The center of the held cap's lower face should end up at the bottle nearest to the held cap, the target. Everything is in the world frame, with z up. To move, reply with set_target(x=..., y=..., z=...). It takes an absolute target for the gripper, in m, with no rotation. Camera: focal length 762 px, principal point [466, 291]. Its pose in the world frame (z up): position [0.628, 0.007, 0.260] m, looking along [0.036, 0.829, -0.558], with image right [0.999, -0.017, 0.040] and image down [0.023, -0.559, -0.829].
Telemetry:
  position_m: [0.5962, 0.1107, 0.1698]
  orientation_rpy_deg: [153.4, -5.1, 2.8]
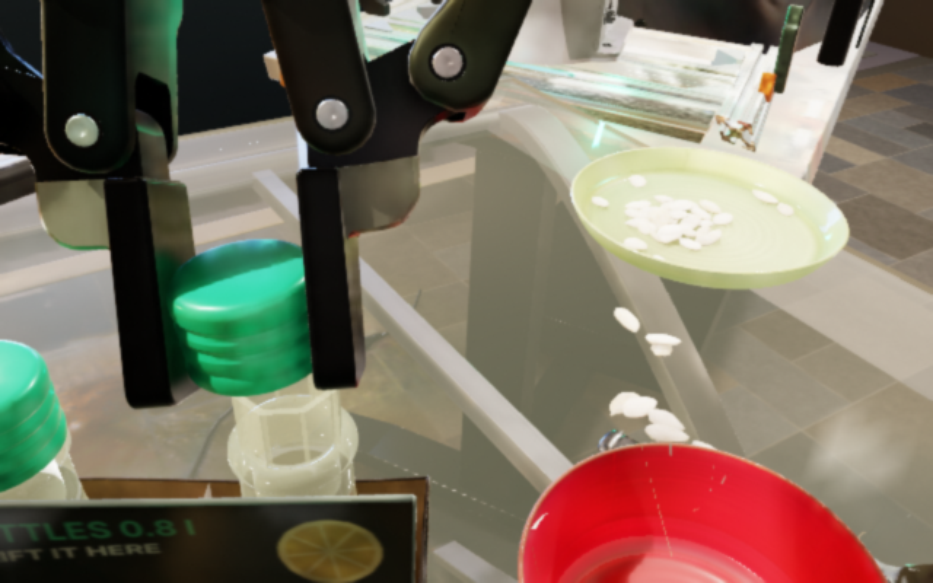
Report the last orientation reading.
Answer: [153.4, -5.1, 2.8]

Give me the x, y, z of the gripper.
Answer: [0.5962, 0.1107, 0.1698]

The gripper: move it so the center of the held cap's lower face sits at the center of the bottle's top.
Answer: set_target(x=0.5998, y=0.1118, z=0.1630)
